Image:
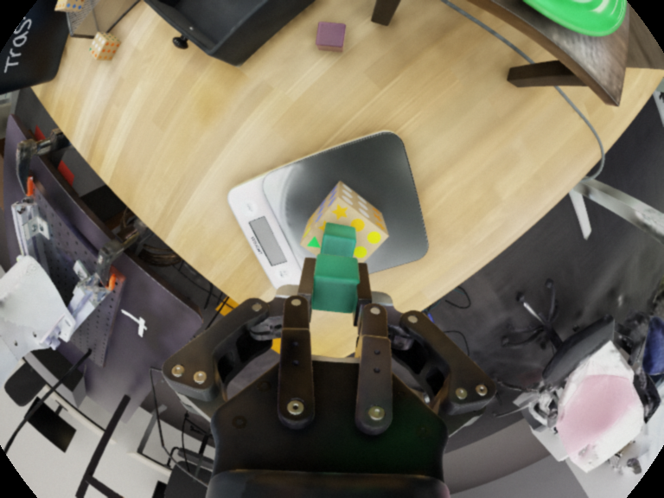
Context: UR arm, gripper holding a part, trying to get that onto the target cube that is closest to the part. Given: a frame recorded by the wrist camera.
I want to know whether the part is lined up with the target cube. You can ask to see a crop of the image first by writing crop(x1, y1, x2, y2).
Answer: crop(280, 200, 390, 310)
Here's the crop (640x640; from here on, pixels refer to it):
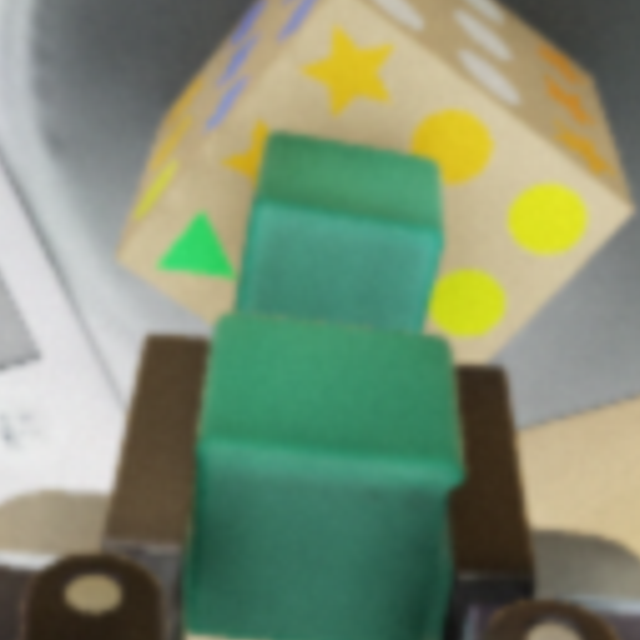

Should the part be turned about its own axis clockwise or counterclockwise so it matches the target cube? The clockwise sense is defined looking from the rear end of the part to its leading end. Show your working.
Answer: Across its leading end, its midline runs from (206, 400) to (434, 426)
Matched to the target cube, that would run from (207, 396) to (433, 430)
So it's rolled about 3° counterclockwise
Answer: clockwise

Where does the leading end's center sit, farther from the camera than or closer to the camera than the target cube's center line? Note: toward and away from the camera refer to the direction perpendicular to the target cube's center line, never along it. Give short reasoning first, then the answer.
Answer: Leading end at (321, 413), target cube at (332, 303)
Gap along the axis ≈ 34.8 mm
Pushed straight on, it lands at (332, 267)
Its miss has a component of 35.7 px closer to the camera
Scale that way ≈ 6.63 px/mm
Offset = 35.7 / 6.63 = 5.4 mm
Answer: closer

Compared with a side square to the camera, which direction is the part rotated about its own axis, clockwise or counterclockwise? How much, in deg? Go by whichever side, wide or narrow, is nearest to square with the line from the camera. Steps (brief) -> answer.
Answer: Across its leading end, its midline runs from (206, 400) to (434, 426)
Square to the camera, that would run from (206, 410) to (436, 417)
So it's rolled about 6° clockwise
Answer: 6 deg clockwise

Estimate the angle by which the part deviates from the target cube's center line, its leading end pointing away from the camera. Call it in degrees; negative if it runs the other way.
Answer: -1

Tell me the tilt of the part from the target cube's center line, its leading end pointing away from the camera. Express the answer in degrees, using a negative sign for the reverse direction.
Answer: -1

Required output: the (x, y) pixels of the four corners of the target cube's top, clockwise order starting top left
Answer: (253, 202), (446, 236), (407, 397), (224, 366)

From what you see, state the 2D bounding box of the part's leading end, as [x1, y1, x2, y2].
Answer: [197, 303, 454, 514]

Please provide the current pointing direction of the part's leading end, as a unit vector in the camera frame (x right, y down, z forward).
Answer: [0.03, -0.50, 0.86]

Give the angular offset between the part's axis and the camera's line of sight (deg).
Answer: 35

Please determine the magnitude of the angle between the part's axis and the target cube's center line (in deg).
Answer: 2
